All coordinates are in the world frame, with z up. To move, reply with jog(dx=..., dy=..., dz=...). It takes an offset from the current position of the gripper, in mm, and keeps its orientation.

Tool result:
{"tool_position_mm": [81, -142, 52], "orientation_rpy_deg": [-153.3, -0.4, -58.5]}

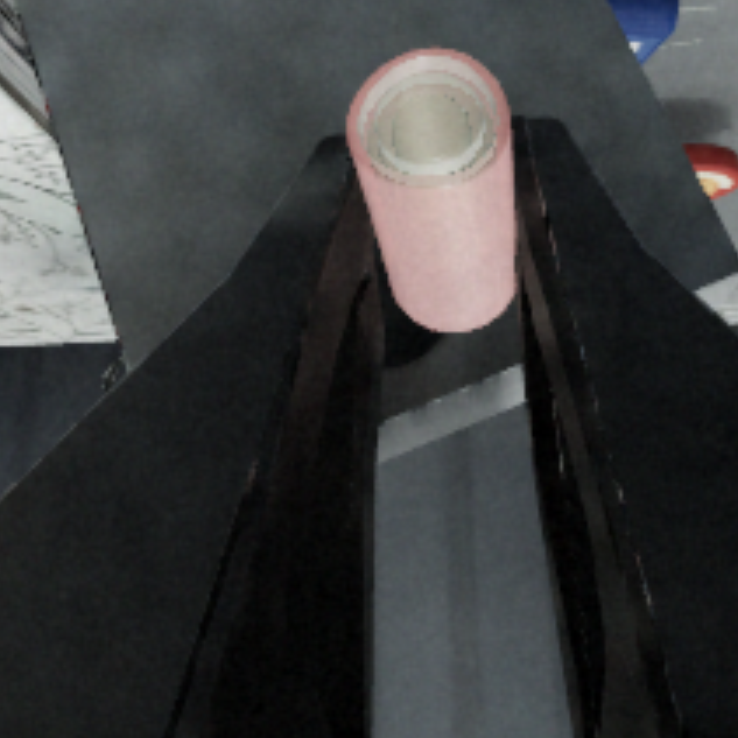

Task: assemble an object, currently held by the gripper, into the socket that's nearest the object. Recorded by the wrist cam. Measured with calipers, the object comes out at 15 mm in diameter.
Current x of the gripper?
81
